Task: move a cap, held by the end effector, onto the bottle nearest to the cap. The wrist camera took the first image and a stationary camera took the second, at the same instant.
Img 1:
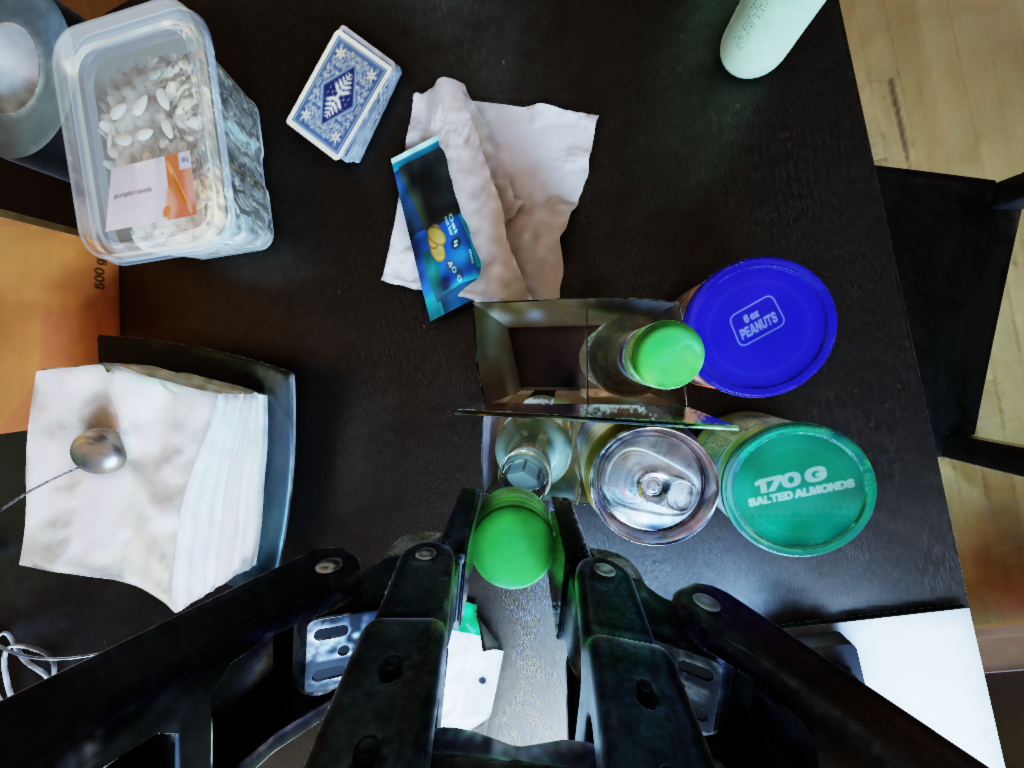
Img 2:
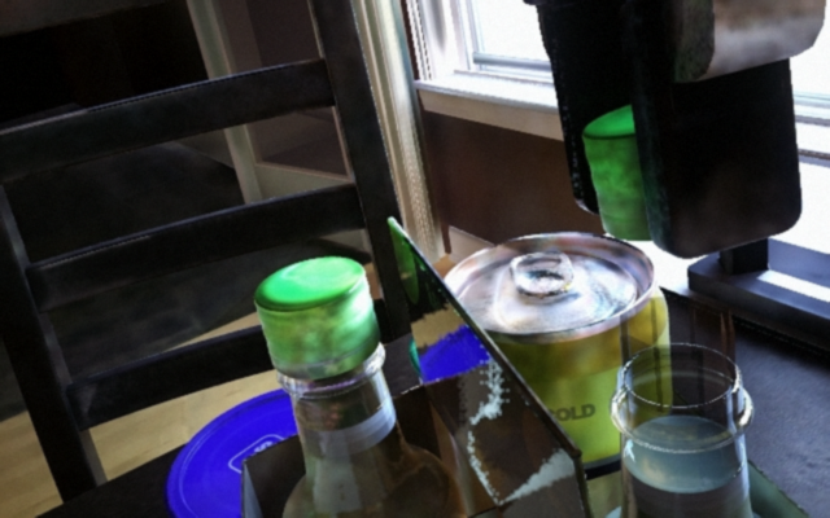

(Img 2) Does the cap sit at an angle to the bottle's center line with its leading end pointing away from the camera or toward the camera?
toward
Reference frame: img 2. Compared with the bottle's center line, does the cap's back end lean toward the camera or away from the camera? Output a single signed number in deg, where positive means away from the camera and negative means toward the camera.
5
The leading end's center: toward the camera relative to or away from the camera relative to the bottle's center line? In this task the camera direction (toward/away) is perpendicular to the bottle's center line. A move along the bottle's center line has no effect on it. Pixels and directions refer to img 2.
away
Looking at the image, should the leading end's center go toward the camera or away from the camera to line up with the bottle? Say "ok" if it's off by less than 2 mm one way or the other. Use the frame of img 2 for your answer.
ok
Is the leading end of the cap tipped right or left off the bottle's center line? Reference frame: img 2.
right
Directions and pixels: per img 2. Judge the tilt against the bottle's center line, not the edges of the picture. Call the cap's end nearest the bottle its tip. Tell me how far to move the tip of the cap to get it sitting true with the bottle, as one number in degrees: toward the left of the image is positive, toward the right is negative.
8°
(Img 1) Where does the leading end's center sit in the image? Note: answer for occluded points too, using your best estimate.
(512, 522)
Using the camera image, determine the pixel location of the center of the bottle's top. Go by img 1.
(519, 492)
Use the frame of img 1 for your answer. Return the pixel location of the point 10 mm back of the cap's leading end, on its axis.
(512, 535)
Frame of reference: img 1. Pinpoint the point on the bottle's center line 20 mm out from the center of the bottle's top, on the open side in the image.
(512, 515)
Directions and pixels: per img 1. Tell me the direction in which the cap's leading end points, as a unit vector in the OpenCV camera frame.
[0.00, 0.00, 1.00]
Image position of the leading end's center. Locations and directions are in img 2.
(680, 211)
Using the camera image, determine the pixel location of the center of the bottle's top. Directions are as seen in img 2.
(675, 322)
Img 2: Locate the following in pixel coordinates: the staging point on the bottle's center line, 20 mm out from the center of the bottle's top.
(669, 220)
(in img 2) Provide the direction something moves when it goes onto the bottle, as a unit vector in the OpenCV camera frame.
[0.18, 0.89, 0.42]
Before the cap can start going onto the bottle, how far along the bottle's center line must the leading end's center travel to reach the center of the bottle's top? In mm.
20.9 mm
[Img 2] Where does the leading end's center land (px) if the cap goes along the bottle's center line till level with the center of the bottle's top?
(685, 317)
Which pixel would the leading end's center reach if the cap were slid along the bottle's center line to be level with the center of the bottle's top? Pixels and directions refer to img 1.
(520, 497)
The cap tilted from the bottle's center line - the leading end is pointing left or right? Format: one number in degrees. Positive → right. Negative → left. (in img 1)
-7
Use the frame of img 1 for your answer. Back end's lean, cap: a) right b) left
a
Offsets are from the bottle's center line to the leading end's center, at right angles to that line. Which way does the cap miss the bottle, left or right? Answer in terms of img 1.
right
